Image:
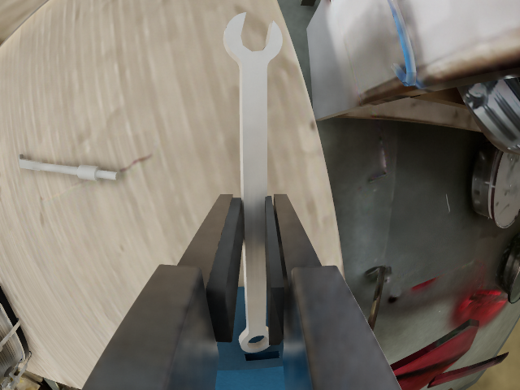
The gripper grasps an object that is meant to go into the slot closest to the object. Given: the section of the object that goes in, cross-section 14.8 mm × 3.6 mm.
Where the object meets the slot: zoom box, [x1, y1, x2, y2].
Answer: [170, 230, 330, 390]
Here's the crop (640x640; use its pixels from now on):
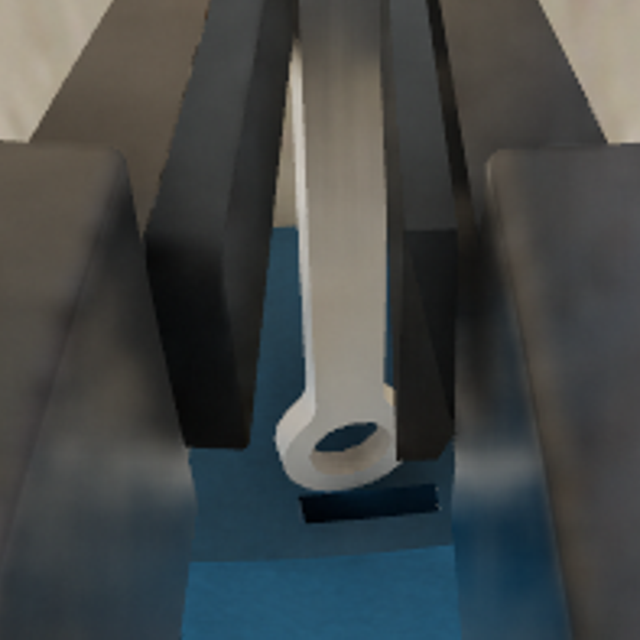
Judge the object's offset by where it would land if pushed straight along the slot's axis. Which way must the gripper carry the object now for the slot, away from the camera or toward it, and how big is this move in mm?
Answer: Toward the camera, 3.6 mm.
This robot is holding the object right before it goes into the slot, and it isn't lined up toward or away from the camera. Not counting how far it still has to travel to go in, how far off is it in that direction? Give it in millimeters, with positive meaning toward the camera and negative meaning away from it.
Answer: -3.6 mm
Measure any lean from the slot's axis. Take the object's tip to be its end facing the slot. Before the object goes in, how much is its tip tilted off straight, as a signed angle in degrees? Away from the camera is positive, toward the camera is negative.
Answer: +4°
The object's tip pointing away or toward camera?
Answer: away
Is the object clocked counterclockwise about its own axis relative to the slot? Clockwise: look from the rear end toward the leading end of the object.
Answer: yes
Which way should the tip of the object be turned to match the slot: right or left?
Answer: Right
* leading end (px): (347, 476)
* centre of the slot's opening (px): (367, 504)
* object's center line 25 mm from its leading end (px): (342, 327)
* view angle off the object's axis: 37 degrees
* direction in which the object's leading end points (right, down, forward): [0.01, 0.96, 0.27]
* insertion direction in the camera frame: [0.11, 0.97, 0.22]
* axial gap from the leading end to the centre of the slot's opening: 1.4 mm
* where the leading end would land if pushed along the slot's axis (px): (348, 484)
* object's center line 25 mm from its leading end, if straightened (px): (317, 320)
